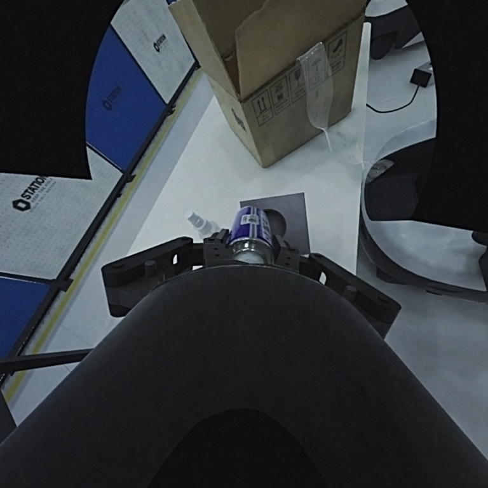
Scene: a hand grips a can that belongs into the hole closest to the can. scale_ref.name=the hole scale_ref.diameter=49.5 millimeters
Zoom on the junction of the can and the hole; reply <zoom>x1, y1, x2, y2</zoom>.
<zoom>170, 160, 320, 310</zoom>
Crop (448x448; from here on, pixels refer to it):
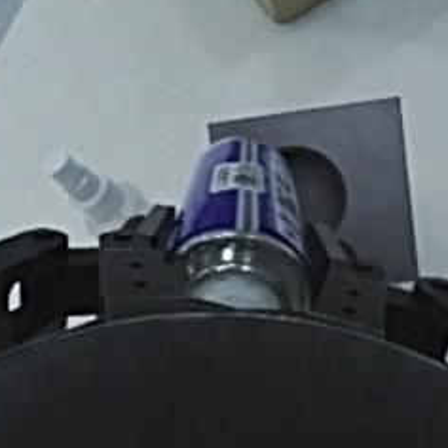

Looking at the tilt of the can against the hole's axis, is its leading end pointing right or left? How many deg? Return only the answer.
1 deg right

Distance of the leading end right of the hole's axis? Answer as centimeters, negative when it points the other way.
-2.4

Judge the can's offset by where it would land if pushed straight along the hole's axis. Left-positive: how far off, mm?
24 mm

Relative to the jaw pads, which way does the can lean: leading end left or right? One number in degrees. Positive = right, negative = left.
0

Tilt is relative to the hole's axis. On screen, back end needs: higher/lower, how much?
Higher, 25°

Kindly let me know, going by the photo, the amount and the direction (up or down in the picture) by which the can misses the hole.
Up, 6 mm

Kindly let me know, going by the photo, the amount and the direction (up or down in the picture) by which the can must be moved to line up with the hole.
Down, 6 mm

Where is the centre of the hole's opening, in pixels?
(293, 199)

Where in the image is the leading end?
(240, 186)

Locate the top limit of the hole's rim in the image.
(293, 145)

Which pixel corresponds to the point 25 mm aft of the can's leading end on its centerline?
(239, 209)

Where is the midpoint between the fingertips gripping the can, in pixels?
(237, 246)

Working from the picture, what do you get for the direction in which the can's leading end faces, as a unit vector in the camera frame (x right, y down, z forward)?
[0.06, -0.48, 0.87]

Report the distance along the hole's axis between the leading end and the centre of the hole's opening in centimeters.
Hard to tell when looking along the axis: roughly 0 to 1.6 cm. A look from the side would settle it.

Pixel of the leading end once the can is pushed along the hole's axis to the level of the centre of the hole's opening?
(240, 187)
